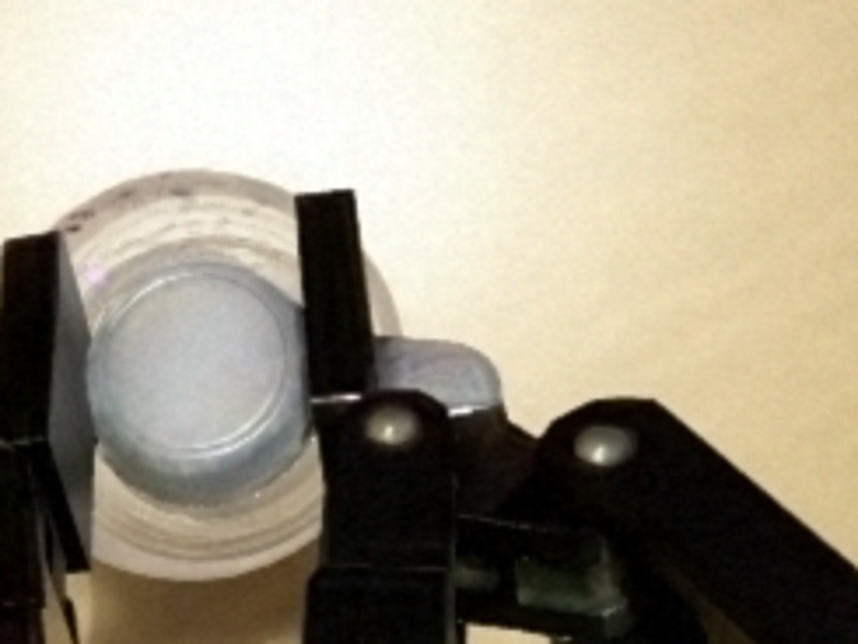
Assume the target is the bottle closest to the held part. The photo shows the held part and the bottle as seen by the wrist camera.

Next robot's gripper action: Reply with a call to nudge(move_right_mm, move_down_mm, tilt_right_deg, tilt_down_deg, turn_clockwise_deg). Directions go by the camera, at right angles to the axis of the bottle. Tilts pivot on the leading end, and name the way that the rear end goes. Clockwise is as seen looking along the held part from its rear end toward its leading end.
nudge(-4.3, -3.4, 5, 15, 0)

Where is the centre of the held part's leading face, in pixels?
(205, 389)

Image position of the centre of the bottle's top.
(172, 363)

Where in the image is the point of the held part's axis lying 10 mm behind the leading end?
(194, 366)

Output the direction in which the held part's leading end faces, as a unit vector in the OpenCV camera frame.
[0.23, 0.25, 0.94]

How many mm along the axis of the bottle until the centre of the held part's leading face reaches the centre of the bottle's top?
Hard to tell when looking along the axis: about 1 to 24 mm. A look from the side would settle it.

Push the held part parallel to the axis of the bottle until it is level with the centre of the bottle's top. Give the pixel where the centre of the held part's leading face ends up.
(206, 390)
